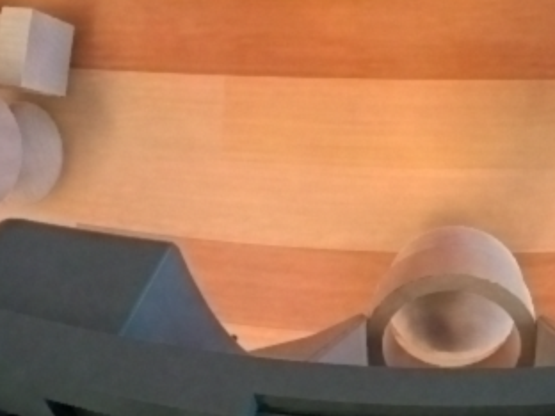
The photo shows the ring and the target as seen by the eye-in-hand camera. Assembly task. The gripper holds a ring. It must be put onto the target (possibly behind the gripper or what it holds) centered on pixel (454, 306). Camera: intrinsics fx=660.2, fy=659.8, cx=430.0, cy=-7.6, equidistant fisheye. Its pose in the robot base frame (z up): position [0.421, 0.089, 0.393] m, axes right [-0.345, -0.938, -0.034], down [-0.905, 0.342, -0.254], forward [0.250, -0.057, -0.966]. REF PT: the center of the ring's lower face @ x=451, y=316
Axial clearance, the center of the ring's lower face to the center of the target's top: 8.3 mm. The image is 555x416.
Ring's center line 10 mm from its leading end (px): x=451, y=336
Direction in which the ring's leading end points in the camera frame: [0.03, -0.05, 1.00]
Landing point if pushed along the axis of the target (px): x=451, y=309
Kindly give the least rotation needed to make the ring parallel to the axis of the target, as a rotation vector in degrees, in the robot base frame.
[6, 16, 0]
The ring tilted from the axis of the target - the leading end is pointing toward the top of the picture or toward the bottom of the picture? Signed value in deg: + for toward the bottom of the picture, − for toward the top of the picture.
-17
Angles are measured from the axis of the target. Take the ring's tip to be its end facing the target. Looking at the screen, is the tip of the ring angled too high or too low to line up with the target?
Too high
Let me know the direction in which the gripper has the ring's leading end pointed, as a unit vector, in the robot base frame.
[0.28, -0.10, -0.95]
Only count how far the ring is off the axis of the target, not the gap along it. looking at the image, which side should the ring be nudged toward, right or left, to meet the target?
right
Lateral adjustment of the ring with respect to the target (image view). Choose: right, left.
Right
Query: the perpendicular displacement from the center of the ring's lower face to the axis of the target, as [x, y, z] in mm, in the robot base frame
[0.4, -1.0, 0.0]
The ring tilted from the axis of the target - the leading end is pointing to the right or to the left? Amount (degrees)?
0°
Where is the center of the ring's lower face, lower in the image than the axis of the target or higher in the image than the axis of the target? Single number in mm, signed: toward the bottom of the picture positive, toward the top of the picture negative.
0.7
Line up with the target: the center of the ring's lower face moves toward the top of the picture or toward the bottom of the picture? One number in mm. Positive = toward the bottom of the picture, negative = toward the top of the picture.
-0.7
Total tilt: 17°
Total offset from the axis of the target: 1.1 mm
